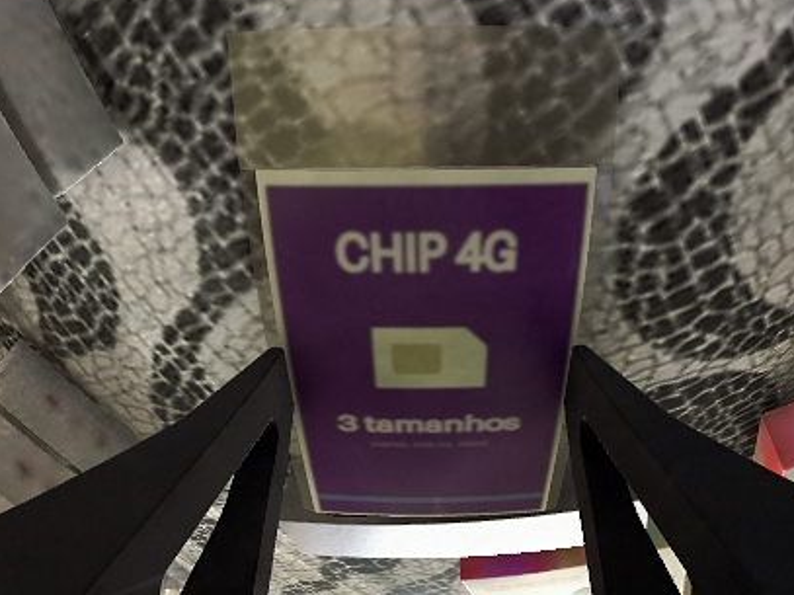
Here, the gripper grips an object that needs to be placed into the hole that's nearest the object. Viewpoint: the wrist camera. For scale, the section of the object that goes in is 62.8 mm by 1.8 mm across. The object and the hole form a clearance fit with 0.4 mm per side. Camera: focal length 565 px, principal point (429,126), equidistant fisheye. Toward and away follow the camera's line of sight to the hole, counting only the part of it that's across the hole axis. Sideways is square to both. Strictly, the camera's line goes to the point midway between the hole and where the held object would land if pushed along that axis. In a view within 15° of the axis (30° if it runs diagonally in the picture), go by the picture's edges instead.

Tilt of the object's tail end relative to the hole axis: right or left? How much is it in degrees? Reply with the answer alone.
Right, 14.0°
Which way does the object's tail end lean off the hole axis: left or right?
Right
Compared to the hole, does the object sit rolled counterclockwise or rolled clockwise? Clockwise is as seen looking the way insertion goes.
Counterclockwise
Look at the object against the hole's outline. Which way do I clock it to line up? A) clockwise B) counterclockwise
A
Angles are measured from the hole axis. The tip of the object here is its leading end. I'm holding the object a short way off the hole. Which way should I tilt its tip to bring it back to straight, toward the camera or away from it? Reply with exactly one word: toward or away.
away
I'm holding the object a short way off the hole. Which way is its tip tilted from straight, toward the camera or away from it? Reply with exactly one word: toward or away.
toward
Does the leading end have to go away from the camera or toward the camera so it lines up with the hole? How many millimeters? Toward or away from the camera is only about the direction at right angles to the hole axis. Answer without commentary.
Away, 9 mm
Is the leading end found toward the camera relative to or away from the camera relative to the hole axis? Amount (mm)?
Toward, 9 mm
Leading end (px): (430,513)
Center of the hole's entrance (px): (431,512)
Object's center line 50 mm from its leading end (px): (428,367)
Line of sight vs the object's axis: 35.3°
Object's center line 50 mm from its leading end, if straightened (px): (370,391)
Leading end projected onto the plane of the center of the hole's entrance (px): (443,538)
